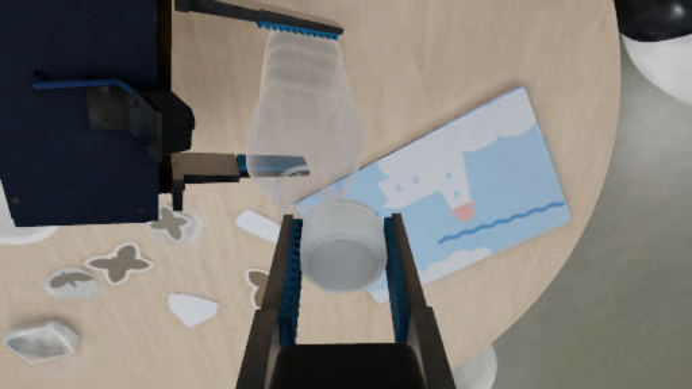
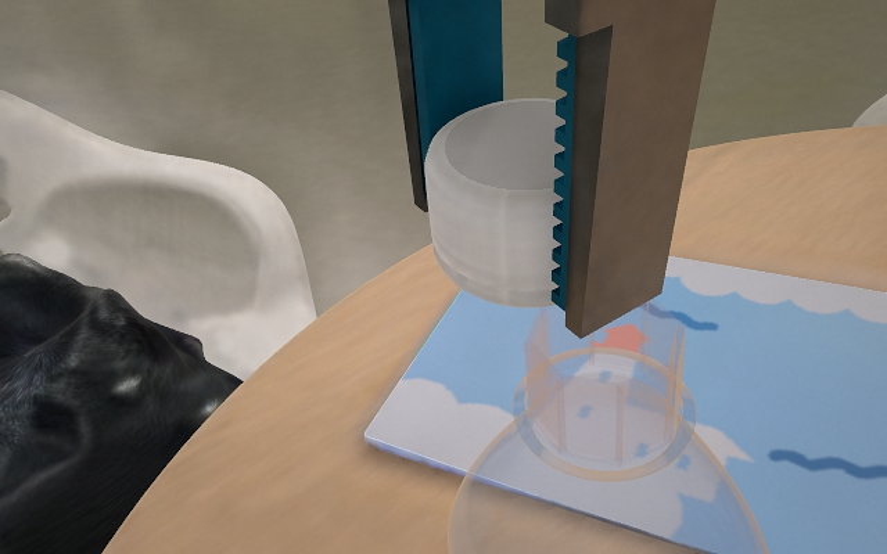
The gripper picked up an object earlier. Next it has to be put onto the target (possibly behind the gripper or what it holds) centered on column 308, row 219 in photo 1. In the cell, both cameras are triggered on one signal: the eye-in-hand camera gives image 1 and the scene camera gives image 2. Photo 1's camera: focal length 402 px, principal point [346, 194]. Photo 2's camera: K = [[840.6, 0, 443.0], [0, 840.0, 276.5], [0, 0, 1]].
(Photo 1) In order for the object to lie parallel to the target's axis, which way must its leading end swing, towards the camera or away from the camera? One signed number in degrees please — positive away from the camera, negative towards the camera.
-2
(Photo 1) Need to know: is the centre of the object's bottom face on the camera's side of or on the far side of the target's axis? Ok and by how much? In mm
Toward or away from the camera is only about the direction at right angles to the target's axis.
camera's side, 3.9 mm
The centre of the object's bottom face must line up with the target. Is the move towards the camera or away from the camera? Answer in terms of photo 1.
away
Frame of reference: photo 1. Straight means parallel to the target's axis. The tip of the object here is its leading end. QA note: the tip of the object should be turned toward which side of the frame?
Left
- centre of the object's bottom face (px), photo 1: [342, 228]
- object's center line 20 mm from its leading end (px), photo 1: [342, 262]
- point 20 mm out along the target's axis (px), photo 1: [309, 251]
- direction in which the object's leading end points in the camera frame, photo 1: [-0.01, -0.56, 0.83]
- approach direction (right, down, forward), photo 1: [-0.11, -0.58, 0.81]
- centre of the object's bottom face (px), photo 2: [529, 250]
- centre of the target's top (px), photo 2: [604, 334]
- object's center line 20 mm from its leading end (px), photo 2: [527, 151]
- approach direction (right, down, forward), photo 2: [0.11, 0.81, 0.57]
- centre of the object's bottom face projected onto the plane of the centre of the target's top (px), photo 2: [533, 308]
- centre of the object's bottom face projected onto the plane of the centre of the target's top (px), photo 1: [339, 209]
